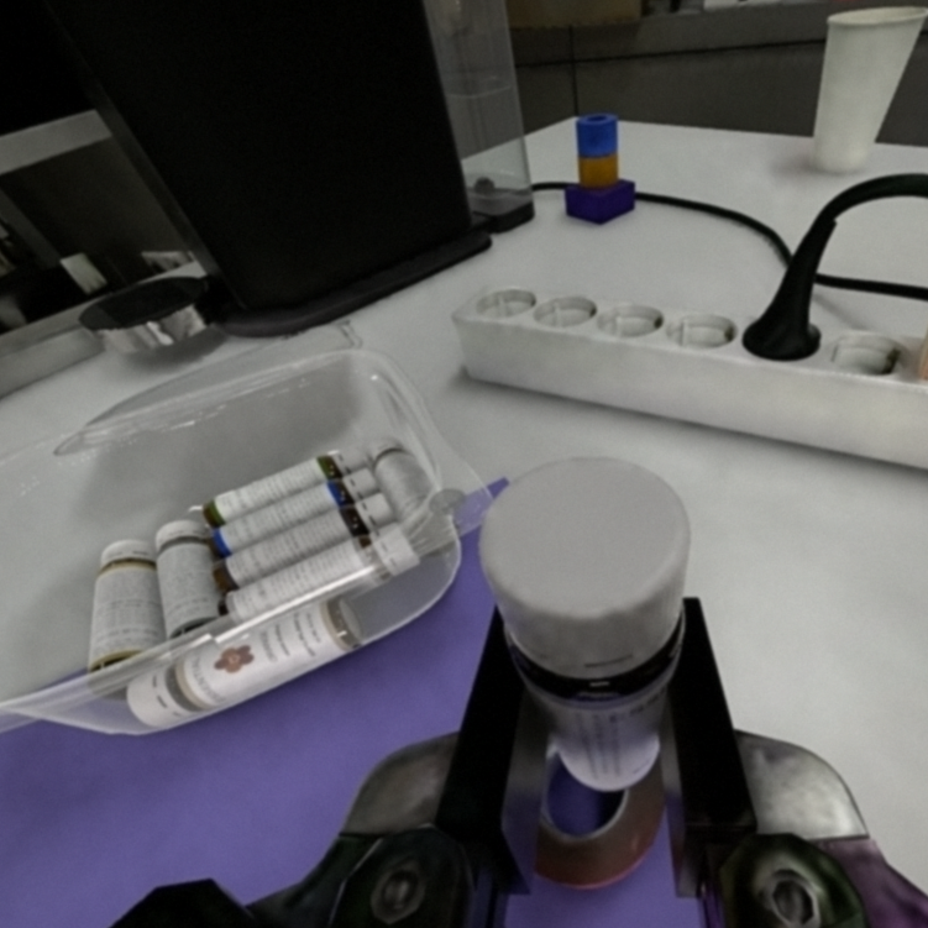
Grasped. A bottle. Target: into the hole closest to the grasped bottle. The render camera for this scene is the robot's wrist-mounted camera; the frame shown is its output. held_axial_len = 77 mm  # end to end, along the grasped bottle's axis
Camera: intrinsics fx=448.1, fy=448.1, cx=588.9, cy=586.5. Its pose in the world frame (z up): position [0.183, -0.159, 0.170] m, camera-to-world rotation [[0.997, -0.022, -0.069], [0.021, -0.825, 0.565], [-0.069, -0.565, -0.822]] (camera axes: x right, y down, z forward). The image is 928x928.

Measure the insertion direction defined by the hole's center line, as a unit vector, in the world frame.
[0.00, 0.00, -1.00]

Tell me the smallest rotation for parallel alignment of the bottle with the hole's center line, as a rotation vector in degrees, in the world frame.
[0, 0, 0]

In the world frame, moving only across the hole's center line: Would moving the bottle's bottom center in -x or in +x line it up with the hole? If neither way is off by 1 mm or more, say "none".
-x

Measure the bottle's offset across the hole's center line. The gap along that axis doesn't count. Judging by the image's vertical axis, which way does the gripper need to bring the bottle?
Down

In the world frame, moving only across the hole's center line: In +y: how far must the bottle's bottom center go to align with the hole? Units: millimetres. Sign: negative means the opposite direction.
-3.3

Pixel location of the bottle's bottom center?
(608, 740)

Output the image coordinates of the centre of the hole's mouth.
(580, 783)

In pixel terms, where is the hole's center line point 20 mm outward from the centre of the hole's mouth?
(573, 767)

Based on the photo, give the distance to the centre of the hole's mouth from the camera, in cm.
14.6 cm

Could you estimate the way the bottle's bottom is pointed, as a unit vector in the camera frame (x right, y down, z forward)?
[0.07, 0.56, 0.82]

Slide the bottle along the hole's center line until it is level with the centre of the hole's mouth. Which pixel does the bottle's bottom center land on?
(612, 771)

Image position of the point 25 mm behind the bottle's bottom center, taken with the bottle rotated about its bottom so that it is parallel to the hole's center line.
(604, 704)
